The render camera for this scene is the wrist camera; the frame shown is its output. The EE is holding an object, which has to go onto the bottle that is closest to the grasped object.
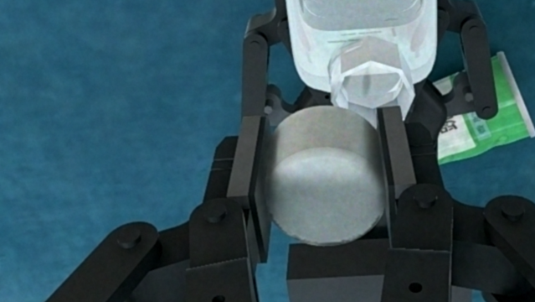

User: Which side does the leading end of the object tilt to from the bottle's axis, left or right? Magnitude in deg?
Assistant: Left, 1°

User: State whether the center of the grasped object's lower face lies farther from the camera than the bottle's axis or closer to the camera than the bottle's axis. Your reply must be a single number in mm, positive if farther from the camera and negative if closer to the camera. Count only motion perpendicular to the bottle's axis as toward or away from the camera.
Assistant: 0.6

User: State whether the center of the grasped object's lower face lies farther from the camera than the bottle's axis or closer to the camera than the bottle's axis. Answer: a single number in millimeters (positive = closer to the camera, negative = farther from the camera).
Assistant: -0.6

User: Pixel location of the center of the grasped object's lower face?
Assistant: [325, 154]

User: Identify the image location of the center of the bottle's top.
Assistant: [372, 98]

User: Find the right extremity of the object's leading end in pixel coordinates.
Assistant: [383, 152]

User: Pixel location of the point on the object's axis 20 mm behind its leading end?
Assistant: [325, 200]

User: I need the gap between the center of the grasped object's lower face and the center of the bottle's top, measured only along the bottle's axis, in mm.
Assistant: 28.7 mm

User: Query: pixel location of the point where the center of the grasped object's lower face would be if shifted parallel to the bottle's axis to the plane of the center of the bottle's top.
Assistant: [326, 100]
